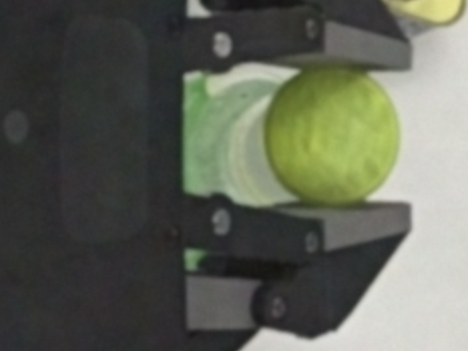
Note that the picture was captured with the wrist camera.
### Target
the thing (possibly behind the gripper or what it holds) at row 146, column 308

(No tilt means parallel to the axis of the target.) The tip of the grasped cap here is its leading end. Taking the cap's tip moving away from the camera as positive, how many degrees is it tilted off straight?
19.7°
